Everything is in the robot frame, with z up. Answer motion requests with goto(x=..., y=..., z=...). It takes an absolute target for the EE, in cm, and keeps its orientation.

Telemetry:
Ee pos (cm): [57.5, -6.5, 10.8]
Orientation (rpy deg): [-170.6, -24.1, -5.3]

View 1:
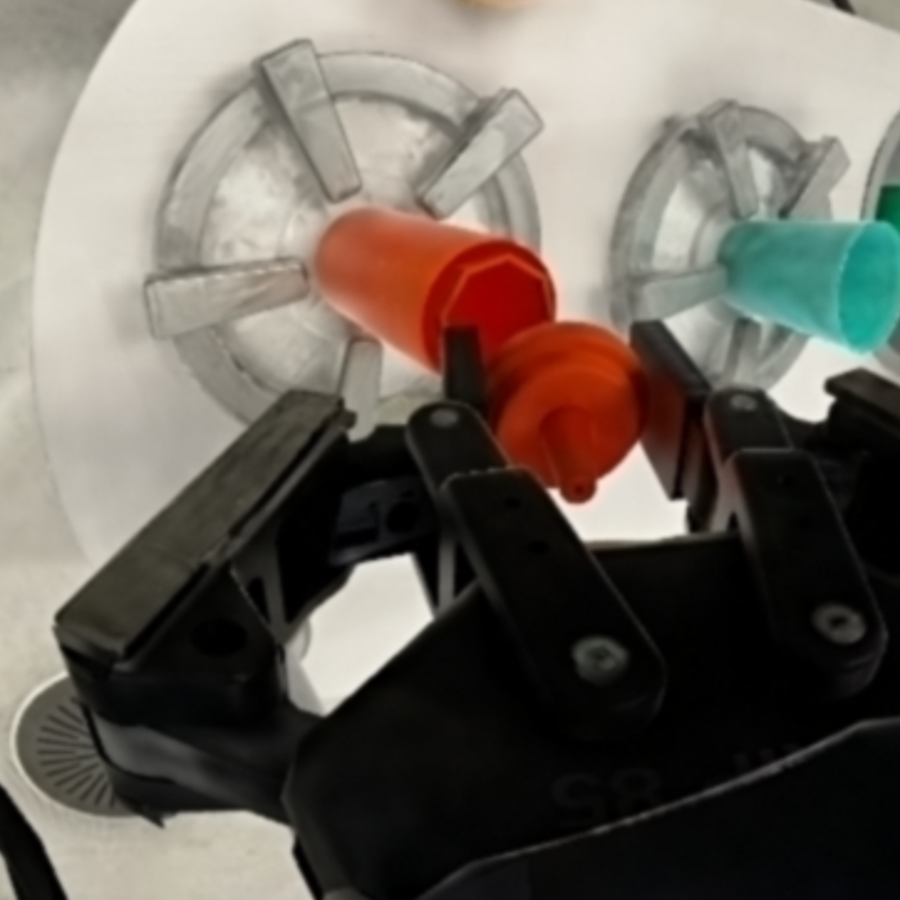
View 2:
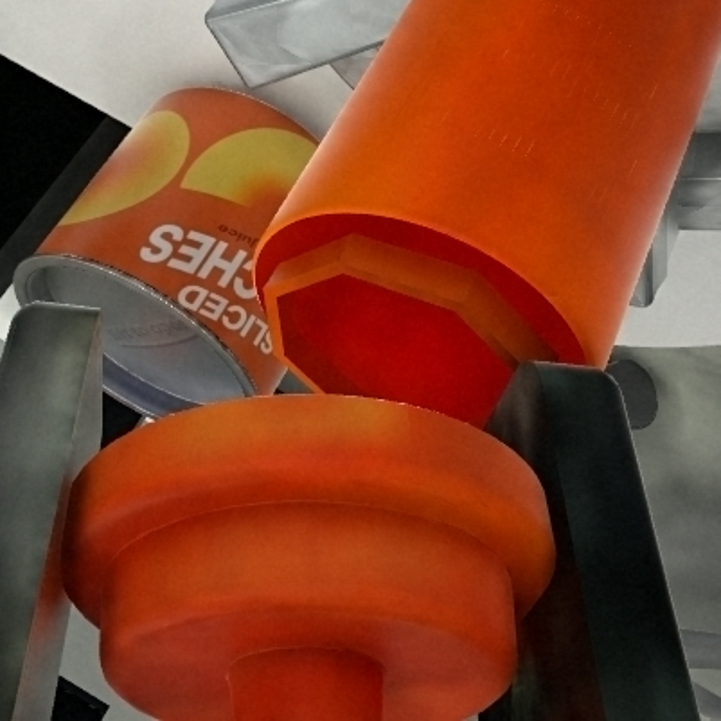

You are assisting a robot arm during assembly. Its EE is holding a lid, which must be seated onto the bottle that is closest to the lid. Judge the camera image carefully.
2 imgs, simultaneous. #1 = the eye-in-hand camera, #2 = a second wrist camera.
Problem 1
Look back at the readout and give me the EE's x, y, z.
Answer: [57.5, -6.5, 10.8]
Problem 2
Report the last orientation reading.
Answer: [-170.6, -24.1, -5.3]
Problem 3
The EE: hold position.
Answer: goto(x=57.5, y=-6.5, z=10.8)
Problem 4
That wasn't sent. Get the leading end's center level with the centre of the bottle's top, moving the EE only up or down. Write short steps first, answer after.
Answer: Now at [57.5, -6.5, 10.8]
Move by [0.0, 0.0, -2.2]
x: 57.5 + 0.0 = 57.5
y: -6.5 + 0.0 = -6.5
z: 10.8 - 2.2 = 8.6
Answer: goto(x=57.5, y=-6.5, z=8.6)
